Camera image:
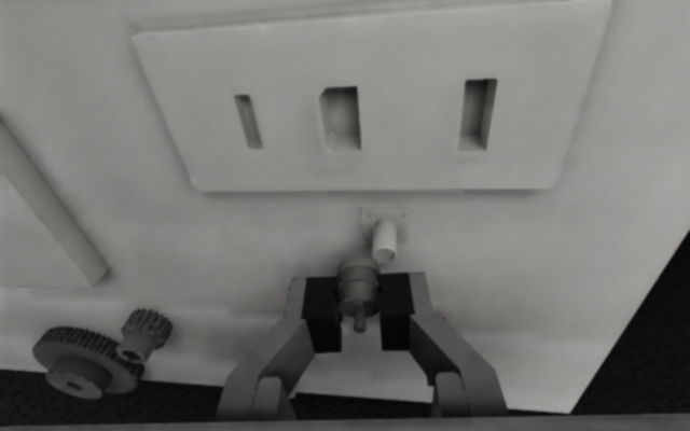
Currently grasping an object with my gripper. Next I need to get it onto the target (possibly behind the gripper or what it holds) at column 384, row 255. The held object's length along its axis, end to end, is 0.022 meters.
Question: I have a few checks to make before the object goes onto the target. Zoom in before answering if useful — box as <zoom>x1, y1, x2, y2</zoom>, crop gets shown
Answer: <zoom>300, 230, 430, 360</zoom>
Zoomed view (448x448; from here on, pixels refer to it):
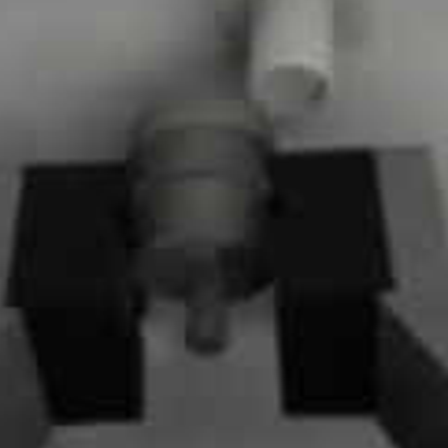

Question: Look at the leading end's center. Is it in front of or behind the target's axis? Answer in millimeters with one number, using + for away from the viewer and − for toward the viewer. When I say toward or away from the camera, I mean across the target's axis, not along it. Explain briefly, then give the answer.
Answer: Leading end at (201, 133), target at (289, 89)
Gap along the axis ≈ 3.8 mm
Pushed straight on, it lands at (205, 105)
Its miss has a component of 23.5 px away from the viewer
Scale that way ≈ 7.06 px/mm
Offset = 23.5 / 7.06 = 3.3 mm
So: 3.3

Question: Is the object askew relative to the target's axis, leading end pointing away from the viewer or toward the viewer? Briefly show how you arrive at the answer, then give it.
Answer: Leading end at (201, 133)
20 mm back along its center line: (206, 324)
If it were straight, that would be at (180, 305)
The difference has a component of 19.7 px away from the viewer
At about 6.81 px/mm, that's 19.7 / 6.81 = 2.9 mm
Its back end leans asin(2.9 / 20) = 8° that way, so its leading end points toward the viewer
So: Toward

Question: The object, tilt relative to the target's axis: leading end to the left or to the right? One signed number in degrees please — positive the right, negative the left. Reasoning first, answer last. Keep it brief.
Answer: Leading end at (201, 133)
20 mm back along its center line: (206, 324)
If it were straight, that would be at (180, 305)
The difference has a component of 26.6 px to the right
At about 11.55 px/mm, that's 26.6 / 11.55 = 2.3 mm
Its back end leans asin(2.3 / 20) = 7° that way, so its leading end points to the left
So: -7

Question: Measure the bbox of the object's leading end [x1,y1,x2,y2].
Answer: [127, 89, 276, 173]

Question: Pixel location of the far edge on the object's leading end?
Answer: (198, 173)

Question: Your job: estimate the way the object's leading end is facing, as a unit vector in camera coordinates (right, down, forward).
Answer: [0.01, -0.74, 0.67]

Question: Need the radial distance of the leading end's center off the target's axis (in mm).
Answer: 8.8
